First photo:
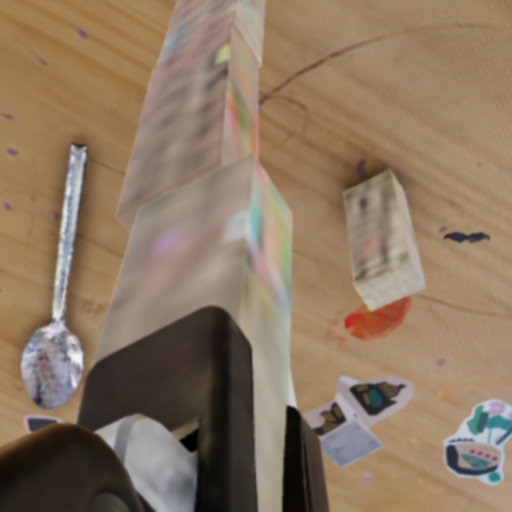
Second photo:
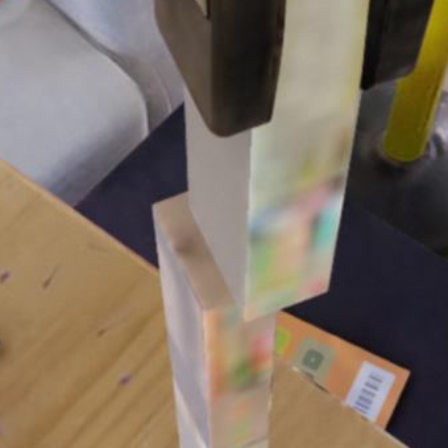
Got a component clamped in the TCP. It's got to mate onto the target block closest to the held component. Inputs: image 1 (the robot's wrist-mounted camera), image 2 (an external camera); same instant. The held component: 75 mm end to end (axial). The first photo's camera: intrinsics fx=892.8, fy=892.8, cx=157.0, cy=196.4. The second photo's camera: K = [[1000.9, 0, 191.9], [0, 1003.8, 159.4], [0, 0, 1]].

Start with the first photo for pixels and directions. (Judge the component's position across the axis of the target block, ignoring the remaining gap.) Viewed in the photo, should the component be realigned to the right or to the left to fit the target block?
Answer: Left
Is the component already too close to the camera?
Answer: Yes
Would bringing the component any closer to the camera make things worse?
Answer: Yes
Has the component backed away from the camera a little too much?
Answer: No
